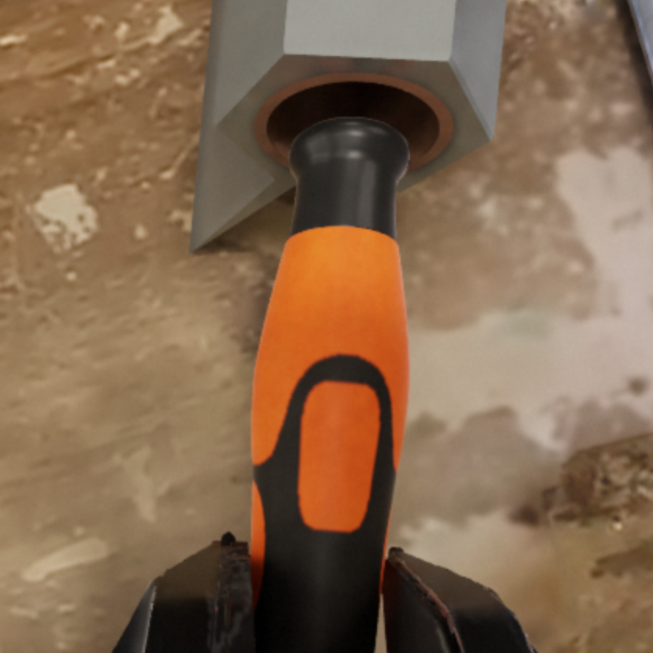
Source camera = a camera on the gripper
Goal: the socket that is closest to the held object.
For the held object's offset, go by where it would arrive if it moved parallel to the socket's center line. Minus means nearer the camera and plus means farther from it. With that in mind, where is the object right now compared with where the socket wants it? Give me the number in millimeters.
-0.8 mm
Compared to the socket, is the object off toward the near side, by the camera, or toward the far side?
Toward the near side, 0.8 mm.
